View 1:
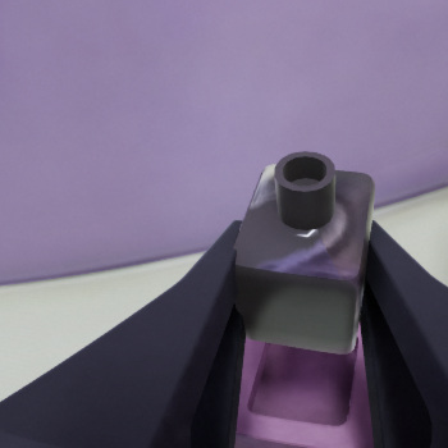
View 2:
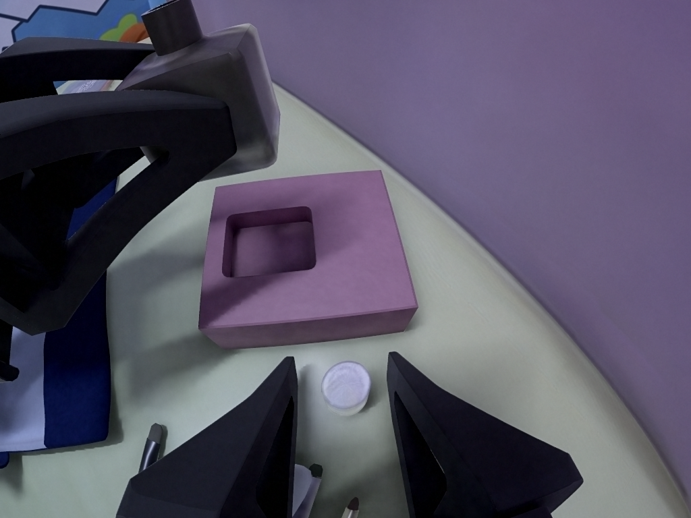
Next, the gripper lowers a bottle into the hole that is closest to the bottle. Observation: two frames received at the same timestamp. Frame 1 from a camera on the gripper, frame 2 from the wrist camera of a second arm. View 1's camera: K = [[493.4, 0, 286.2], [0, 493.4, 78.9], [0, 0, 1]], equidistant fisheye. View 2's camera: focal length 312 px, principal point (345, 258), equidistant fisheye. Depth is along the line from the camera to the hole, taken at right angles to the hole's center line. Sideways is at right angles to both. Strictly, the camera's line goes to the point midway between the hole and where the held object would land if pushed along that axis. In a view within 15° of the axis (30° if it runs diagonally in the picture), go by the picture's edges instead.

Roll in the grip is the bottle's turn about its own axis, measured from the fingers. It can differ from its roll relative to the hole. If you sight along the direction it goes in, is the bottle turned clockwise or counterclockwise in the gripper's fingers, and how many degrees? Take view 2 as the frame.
Clockwise, 12 degrees
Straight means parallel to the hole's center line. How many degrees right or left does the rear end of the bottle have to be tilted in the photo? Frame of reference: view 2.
4° right.
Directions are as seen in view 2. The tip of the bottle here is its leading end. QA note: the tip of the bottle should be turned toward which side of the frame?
Left
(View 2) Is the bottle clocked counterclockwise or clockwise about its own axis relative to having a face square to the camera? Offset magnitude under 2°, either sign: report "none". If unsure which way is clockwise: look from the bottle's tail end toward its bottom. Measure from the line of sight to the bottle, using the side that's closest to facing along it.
clockwise
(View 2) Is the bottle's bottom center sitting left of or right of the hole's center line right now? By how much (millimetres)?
4.1 mm left
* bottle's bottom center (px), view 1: (309, 295)
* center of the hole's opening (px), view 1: (306, 372)
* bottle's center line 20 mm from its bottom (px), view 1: (310, 245)
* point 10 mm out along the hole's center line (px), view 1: (306, 356)
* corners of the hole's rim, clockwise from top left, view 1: (271, 321), (359, 333), (346, 428), (245, 411)
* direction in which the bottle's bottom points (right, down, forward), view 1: [0.01, 0.86, 0.52]
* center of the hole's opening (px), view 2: (267, 239)
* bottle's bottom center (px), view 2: (225, 148)
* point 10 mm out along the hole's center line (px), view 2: (262, 224)
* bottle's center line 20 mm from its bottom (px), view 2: (200, 88)
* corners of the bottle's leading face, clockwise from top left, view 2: (186, 133), (281, 112), (278, 170), (164, 192)
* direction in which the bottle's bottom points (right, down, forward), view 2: [0.06, 0.50, 0.86]
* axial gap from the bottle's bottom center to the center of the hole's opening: 46.5 mm
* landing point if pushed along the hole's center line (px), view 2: (257, 241)
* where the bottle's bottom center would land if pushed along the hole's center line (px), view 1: (305, 382)
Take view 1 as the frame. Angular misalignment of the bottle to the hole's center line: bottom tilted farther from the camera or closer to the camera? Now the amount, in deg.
4° farther
